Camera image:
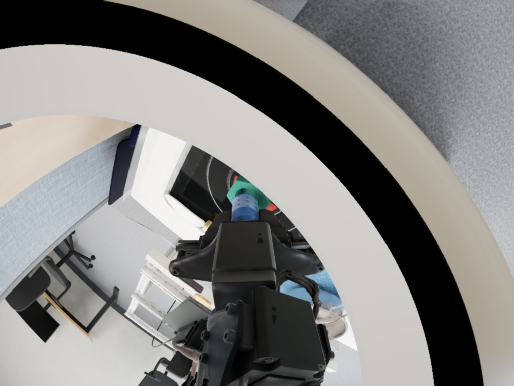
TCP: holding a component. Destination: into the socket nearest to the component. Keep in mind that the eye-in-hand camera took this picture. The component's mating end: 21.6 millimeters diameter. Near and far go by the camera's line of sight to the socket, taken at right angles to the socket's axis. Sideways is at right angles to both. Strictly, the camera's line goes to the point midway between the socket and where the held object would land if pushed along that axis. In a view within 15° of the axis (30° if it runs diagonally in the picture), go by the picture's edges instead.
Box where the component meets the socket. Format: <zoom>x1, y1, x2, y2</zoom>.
<zoom>190, 160, 290, 260</zoom>
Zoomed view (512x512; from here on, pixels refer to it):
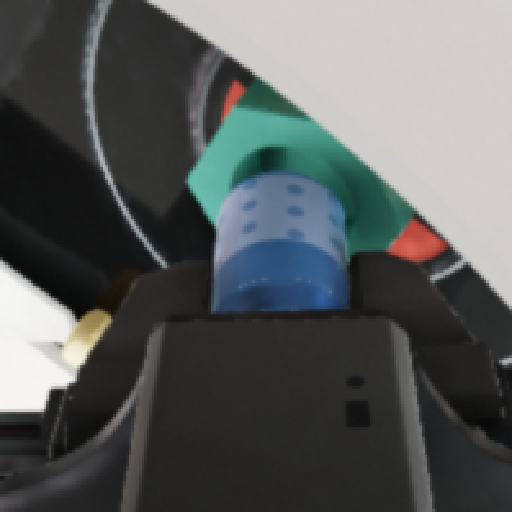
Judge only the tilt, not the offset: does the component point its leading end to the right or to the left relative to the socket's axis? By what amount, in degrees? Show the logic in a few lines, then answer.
Leading end at (281, 220)
20 mm back along its center line: (281, 295)
If it were straight, that would be at (234, 289)
The difference has a component of 41.9 px to the right
At about 6.35 px/mm, that's 41.9 / 6.35 = 6.6 mm
Its rear end leans asin(6.6 / 20) = 19° that way, so its leading end points to the left
Final answer: left, 19 degrees
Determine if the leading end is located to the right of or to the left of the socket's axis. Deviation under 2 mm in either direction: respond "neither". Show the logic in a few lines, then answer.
Leading end at (281, 220), socket at (292, 204)
Gap along the axis ≈ 4.7 mm
Pushed straight in, it lands at (291, 205)
Its miss has a component of 0.6 px to the left
Scale that way ≈ 5.79 px/mm
Offset = 0.6 / 5.79 = 0.1 mm
Final answer: neither
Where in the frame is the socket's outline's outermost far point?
(264, 245)
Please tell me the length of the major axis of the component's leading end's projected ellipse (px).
127 px
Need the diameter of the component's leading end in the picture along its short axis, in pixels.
102 px
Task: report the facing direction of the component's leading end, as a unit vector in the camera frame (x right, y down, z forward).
[-0.04, -0.56, 0.83]
